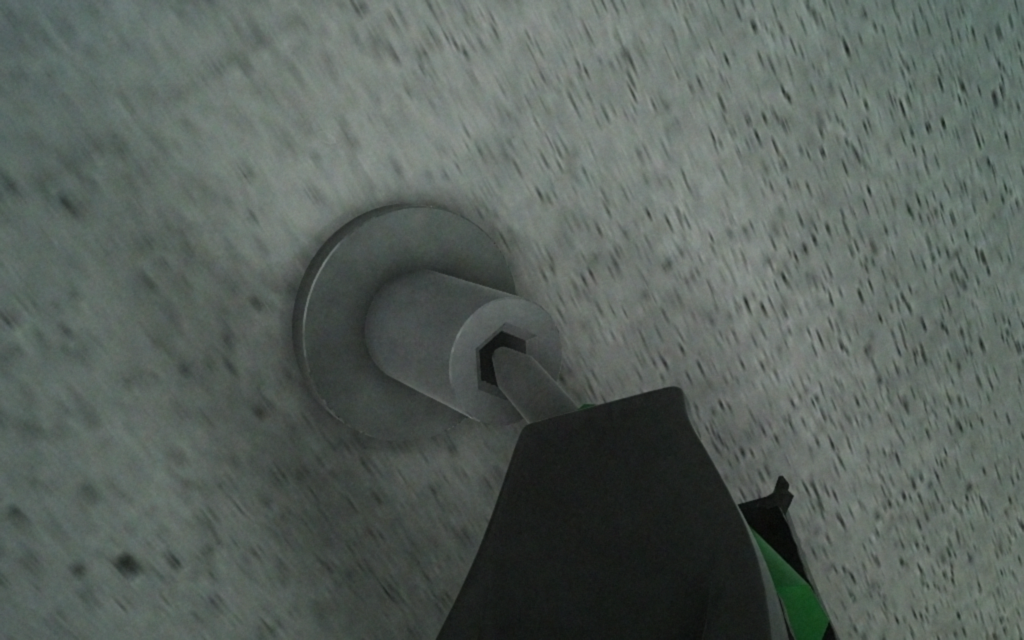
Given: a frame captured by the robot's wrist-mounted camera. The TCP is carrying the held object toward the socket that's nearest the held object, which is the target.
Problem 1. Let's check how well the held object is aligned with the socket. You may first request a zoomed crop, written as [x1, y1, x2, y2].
[370, 260, 620, 510]
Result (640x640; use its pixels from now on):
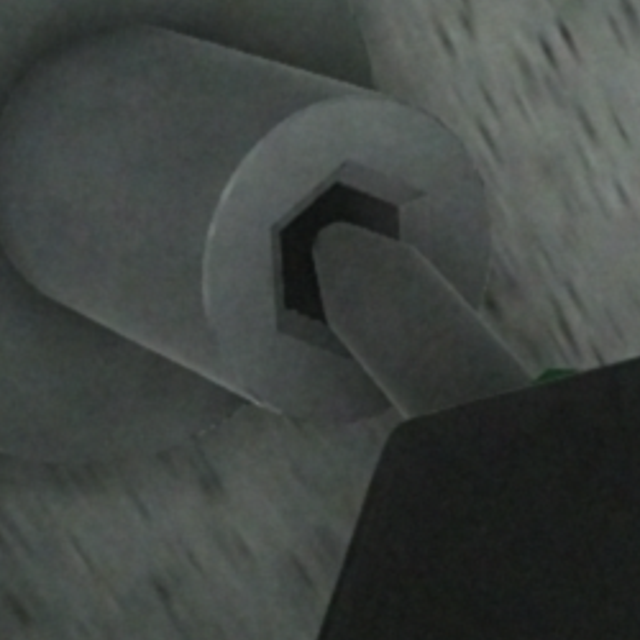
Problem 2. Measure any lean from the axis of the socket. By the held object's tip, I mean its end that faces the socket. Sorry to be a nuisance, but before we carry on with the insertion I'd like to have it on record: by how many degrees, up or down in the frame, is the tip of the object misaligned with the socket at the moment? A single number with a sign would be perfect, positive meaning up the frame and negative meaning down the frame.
+15°
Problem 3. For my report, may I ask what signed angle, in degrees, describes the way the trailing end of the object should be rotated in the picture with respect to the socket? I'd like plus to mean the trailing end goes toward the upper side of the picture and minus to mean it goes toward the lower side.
+15°
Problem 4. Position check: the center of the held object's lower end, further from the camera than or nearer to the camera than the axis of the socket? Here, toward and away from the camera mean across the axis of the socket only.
nearer
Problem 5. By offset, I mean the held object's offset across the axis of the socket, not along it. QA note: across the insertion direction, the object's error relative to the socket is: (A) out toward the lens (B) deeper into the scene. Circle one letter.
A
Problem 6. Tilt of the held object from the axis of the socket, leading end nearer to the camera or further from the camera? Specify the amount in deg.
further, 2°
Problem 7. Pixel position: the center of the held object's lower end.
(334, 243)
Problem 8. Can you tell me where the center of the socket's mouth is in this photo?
(354, 262)
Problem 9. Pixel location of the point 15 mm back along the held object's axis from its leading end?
(432, 354)
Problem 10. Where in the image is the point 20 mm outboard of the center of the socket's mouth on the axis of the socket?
(529, 332)
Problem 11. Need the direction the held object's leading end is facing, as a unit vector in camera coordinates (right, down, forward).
[-0.38, -0.40, 0.83]
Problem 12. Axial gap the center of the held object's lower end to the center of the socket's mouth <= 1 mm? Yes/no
no
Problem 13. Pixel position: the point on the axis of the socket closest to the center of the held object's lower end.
(404, 282)
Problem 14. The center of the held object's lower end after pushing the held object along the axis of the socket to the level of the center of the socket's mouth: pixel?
(285, 223)
